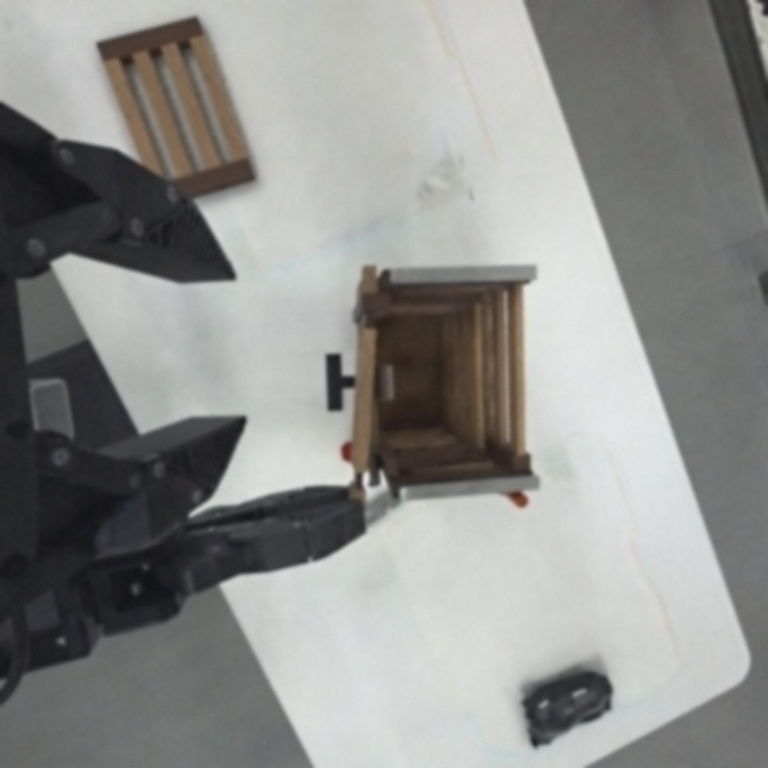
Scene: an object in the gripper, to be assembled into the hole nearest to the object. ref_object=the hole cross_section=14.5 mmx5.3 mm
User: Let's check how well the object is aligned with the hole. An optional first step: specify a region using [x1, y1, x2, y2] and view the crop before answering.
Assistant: [320, 280, 420, 380]
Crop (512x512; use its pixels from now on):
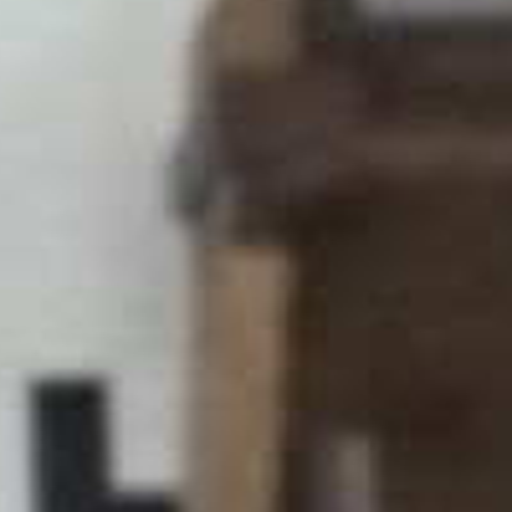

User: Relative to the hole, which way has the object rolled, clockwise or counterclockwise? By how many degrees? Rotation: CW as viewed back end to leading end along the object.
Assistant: Can't tell exactly from this view: somewhere between 30° clockwise and 2° clockwise. A closer look or another angle would help.

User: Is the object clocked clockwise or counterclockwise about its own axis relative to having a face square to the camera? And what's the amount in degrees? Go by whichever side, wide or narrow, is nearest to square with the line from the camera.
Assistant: Unclear from this view: probably between 15° clockwise and 13° counterclockwise. A closer look or another angle would help.

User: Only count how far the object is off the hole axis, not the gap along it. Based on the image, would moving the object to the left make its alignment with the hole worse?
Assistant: Yes

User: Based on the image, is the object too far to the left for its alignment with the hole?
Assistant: Yes

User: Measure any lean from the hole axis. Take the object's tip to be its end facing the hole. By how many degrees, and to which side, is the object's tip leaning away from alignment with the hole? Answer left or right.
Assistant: 6 degrees, right

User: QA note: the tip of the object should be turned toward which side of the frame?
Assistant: Left

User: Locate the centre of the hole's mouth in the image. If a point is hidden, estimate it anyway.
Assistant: (260, 162)

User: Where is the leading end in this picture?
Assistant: (243, 177)

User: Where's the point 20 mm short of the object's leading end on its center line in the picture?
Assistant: (235, 323)

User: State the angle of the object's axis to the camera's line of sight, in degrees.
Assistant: 87

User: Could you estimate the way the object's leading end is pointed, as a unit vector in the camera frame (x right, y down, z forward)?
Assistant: [0.06, -0.99, -0.10]

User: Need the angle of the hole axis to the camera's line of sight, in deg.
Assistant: 86

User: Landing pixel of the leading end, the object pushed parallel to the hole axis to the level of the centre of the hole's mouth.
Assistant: (243, 162)

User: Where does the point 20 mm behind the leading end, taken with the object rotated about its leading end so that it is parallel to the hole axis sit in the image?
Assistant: (251, 323)
